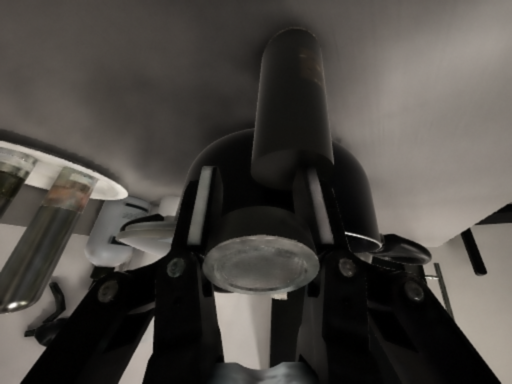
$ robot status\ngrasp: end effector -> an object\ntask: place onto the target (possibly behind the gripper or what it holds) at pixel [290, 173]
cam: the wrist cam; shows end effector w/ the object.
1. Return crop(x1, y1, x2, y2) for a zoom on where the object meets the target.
crop(140, 70, 390, 320)
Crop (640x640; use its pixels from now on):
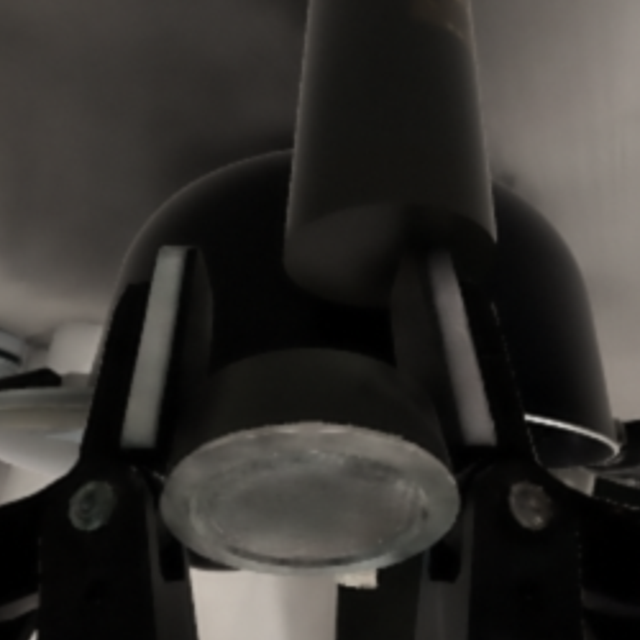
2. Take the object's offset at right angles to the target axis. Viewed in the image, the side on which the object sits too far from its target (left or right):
Left
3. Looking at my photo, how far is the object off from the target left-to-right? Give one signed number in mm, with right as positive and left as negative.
-12.4 mm
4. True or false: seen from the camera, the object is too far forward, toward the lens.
True
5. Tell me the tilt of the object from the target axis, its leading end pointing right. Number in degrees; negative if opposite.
-6
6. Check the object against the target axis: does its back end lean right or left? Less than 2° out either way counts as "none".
right
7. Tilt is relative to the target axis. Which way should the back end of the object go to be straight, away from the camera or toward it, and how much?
Away from the camera, 27 degrees.
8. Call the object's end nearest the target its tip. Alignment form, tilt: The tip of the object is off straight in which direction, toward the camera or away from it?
The tip is off straight by 27° away from the camera.
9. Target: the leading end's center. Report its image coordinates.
(307, 439)
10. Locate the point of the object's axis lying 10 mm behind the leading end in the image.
(307, 499)
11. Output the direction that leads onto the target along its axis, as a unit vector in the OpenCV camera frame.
[0.08, -0.92, 0.39]
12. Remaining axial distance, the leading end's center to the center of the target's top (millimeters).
34.7 mm
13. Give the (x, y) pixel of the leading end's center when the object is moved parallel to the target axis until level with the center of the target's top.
(320, 251)
